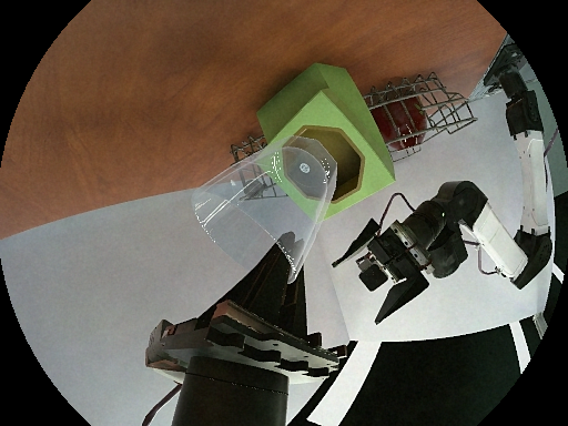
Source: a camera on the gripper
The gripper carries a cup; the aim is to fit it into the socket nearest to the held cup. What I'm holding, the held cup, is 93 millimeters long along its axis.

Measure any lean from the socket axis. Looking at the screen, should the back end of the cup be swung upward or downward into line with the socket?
upward
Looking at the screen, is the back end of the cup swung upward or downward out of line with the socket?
downward
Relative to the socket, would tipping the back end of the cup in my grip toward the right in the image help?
Yes
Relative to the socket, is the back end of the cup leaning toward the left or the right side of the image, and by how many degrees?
Toward the left side, 7.8 degrees
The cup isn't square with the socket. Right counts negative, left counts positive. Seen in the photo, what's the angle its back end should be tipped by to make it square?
-7.8°
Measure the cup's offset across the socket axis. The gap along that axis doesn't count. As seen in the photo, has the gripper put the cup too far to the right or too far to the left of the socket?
It has put it too far to the left.
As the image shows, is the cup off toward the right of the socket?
No
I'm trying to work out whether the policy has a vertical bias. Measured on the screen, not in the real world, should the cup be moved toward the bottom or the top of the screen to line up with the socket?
Bottom
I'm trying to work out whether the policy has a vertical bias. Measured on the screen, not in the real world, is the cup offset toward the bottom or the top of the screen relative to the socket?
Top
